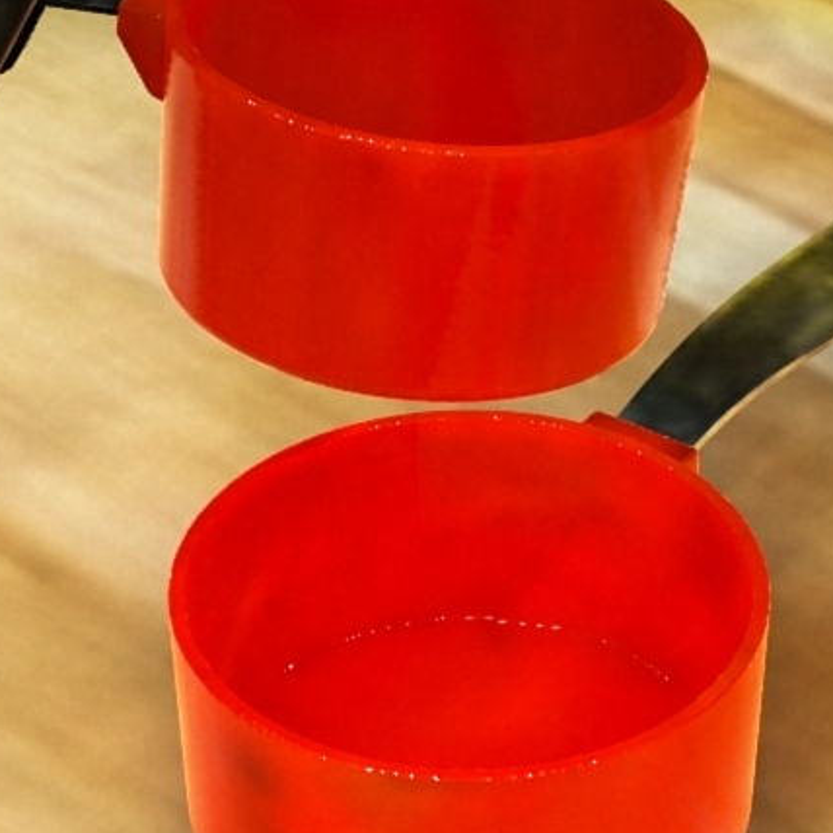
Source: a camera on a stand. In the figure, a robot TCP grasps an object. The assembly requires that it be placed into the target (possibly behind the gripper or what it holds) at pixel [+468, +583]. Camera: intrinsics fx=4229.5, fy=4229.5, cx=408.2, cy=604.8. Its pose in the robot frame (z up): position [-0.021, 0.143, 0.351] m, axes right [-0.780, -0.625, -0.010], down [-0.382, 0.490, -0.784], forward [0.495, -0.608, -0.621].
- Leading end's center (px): (408, 284)
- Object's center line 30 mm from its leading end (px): (434, 50)
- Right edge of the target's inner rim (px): (754, 581)
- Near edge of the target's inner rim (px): (471, 769)
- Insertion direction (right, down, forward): [0.01, 0.78, 0.62]
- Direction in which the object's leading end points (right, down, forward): [-0.10, 0.85, 0.52]
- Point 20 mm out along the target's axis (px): (468, 450)
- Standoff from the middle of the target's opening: 37 mm
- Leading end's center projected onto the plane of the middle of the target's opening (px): (411, 536)
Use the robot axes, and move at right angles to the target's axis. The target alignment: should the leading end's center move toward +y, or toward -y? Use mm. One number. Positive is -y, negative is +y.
-3
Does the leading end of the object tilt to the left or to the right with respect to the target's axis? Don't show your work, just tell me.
Left
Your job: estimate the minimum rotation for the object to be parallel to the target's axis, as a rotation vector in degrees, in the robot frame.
[-9, 1, 0]
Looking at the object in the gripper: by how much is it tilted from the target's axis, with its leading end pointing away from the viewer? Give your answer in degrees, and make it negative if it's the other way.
-7
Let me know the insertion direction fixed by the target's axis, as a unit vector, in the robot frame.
[0.00, 0.00, -1.00]
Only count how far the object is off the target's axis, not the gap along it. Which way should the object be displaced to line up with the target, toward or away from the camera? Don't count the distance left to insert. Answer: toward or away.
toward
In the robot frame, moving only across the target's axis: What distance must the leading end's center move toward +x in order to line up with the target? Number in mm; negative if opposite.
-11
